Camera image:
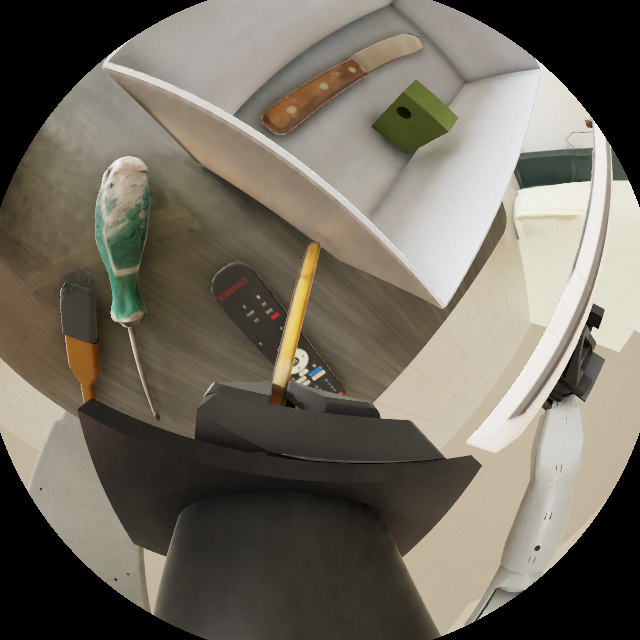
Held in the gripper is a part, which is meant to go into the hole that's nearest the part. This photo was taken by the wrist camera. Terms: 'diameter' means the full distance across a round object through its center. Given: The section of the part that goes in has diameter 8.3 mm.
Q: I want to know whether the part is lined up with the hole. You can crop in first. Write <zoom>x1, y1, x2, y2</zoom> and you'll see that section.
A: <zoom>260, 70, 500, 310</zoom>
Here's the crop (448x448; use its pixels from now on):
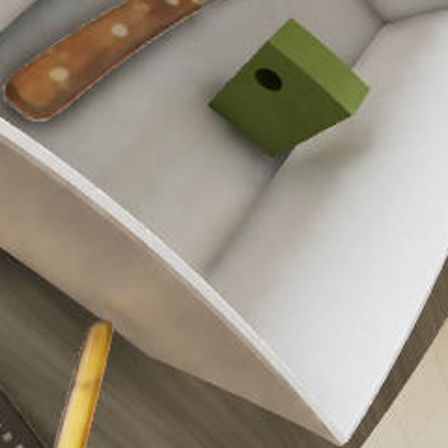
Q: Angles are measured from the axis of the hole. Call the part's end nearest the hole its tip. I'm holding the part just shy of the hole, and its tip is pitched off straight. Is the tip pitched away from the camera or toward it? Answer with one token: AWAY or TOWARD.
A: AWAY
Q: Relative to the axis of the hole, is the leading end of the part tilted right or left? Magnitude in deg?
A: Left, 18°
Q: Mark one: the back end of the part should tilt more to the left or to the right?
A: left
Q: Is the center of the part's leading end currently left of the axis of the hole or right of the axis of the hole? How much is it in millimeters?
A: Right, 4 mm
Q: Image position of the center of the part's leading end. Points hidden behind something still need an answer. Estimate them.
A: [102, 321]
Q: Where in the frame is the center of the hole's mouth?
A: [268, 79]
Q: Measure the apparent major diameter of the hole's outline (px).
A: 31 px
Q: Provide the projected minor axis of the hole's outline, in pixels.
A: 18 px
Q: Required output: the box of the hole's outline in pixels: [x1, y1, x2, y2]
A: [254, 68, 282, 91]
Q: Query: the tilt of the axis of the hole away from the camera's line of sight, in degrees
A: 47°
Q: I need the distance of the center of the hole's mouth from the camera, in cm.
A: 18.2 cm
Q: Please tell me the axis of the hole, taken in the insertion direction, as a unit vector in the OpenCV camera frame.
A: [0.55, -0.82, -0.18]
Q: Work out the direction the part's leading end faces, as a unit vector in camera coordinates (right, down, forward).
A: [0.25, -0.96, -0.11]
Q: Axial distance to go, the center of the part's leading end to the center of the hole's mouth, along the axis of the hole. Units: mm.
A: 113 mm
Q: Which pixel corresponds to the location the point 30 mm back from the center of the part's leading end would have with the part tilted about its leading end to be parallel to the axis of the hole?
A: [48, 403]
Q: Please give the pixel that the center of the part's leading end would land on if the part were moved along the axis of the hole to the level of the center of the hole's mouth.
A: [277, 85]
